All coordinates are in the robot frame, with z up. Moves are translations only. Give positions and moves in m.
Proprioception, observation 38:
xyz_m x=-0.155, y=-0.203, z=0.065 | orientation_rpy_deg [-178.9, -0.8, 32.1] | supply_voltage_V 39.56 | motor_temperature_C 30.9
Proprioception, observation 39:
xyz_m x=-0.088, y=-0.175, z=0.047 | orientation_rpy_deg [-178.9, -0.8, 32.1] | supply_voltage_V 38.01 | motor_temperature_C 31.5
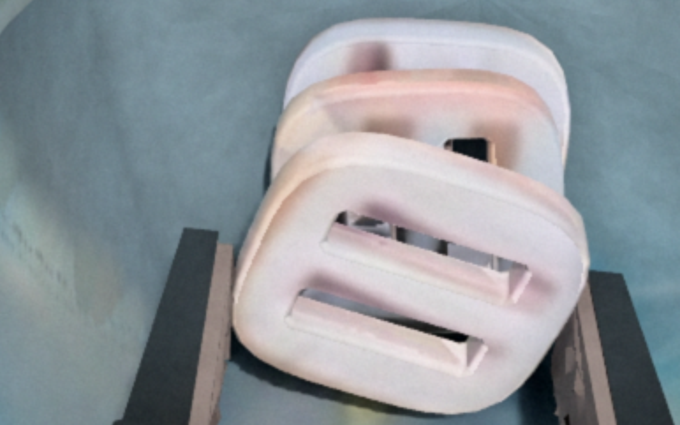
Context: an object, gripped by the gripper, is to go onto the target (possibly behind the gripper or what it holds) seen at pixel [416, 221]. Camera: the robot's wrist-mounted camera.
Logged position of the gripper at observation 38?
x=-0.155, y=-0.203, z=0.065

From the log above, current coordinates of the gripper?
x=-0.088, y=-0.175, z=0.047

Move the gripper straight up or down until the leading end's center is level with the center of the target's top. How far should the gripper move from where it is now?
x=0.000, y=0.000, z=-0.013
